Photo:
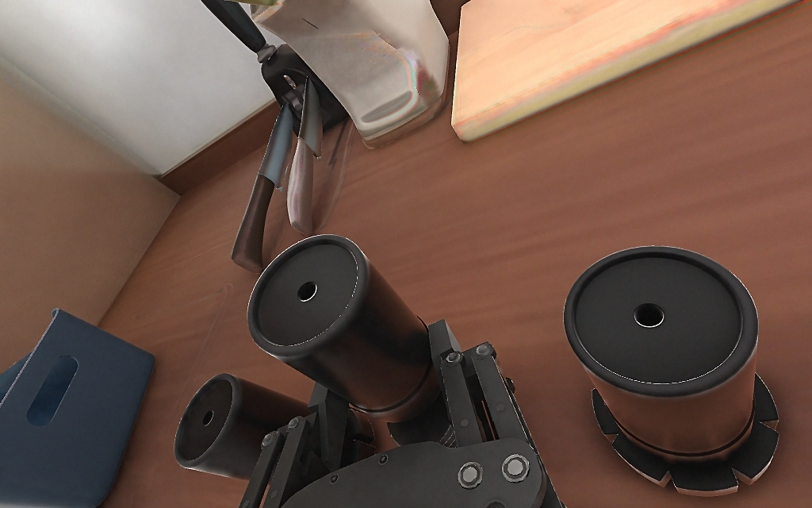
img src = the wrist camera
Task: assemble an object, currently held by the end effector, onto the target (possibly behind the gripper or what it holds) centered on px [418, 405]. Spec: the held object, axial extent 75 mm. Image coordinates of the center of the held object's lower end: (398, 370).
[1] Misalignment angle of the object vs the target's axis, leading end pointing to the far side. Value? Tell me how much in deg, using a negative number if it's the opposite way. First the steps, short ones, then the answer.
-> Leading end at (398, 370)
50 mm back along its center line: (344, 323)
If it were straight, that would be at (321, 321)
The difference has a component of 18.2 px to the near side
At about 1.78 px/mm, that's 18.2 / 1.78 = 10.2 mm
Its tail end leans asin(10.2 / 50) = 12° that way, so its leading end points to the far side
So: 12

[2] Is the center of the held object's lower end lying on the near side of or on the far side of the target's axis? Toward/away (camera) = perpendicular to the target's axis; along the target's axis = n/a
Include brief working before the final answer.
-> Leading end at (398, 370), target at (418, 405)
Gap along the axis ≈ 10.7 mm
Pushed straight on, it lands at (411, 378)
Its miss has a component of 18.2 px to the far side
Scale that way ≈ 1.83 px/mm
Offset = 18.2 / 1.83 = 9.9 mm
So: far side
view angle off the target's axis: 35°
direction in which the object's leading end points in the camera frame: [0.36, 0.55, 0.75]
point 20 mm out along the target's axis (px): (392, 391)
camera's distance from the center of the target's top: 17.6 cm
